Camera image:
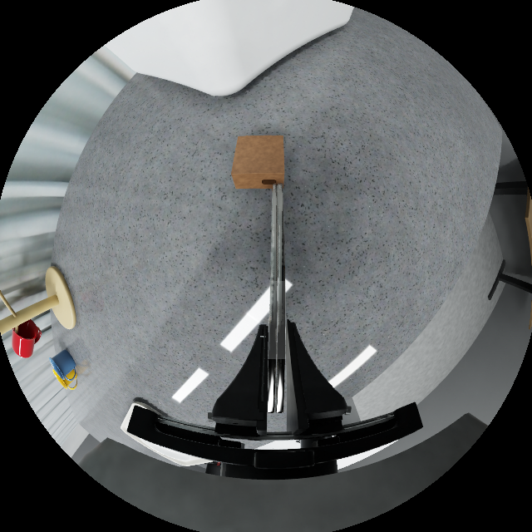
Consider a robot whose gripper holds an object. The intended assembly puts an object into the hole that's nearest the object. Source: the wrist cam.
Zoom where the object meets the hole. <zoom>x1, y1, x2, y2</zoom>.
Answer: <zoom>240, 140, 340, 240</zoom>
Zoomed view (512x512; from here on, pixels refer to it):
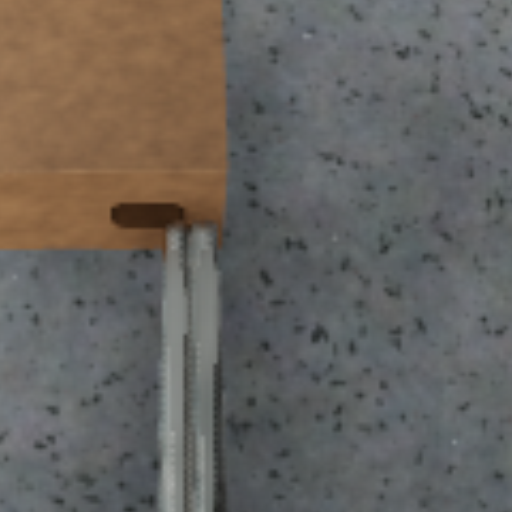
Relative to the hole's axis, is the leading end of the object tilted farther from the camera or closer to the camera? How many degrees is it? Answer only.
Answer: 9° closer
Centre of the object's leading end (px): [190, 223]
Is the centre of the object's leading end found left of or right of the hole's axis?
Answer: Right
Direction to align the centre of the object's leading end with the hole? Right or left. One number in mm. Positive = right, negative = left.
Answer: -6.7
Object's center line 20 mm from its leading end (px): [191, 336]
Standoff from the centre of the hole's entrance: 1.6 mm
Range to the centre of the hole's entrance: 15.8 cm
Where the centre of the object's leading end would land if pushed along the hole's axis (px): [190, 215]
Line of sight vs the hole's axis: 52°
